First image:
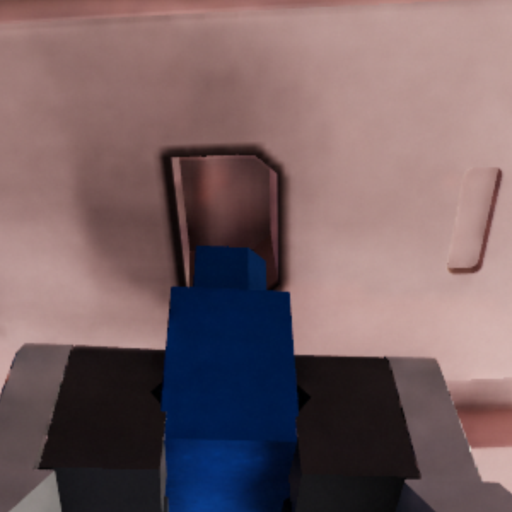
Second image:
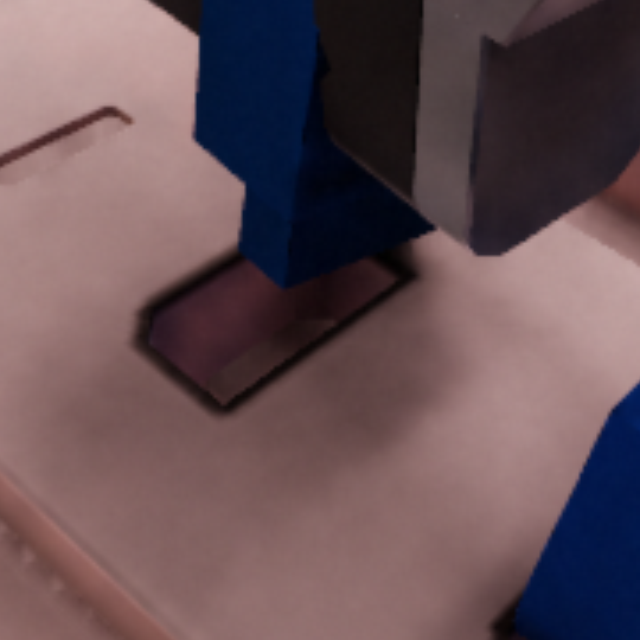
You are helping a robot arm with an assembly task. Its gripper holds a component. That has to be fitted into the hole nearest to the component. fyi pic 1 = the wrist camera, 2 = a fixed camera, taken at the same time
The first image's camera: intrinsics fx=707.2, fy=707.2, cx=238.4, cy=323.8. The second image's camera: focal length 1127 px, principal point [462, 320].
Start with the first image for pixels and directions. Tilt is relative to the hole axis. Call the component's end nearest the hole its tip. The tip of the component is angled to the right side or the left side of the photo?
It is angled to the right side.
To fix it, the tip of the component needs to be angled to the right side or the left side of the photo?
It needs to be angled to the left side.
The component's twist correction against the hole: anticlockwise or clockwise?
The twist correction is anticlockwise.
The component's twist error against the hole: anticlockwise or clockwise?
The twist error is clockwise.
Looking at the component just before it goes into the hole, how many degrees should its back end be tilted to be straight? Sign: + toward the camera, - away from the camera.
+10°
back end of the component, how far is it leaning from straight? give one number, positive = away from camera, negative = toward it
+10°
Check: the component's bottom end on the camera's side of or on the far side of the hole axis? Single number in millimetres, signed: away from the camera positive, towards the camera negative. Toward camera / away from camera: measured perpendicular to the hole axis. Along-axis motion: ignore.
+7
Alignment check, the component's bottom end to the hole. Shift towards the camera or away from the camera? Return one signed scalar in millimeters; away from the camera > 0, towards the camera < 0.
-7
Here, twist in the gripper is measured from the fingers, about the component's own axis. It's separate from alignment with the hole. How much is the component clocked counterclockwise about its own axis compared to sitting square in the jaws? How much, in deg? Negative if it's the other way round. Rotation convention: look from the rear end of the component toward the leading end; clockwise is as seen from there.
0
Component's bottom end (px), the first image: [229, 297]
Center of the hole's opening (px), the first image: [229, 235]
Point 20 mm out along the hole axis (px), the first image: [232, 350]
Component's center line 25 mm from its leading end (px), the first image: [225, 491]
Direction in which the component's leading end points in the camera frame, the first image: [0.01, -0.77, 0.64]
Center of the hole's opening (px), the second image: [270, 298]
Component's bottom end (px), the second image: [332, 233]
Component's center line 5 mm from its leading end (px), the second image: [342, 182]
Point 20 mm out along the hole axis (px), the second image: [259, 89]
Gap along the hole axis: 3 mm
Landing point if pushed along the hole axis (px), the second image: [332, 261]
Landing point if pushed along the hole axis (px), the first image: [228, 281]
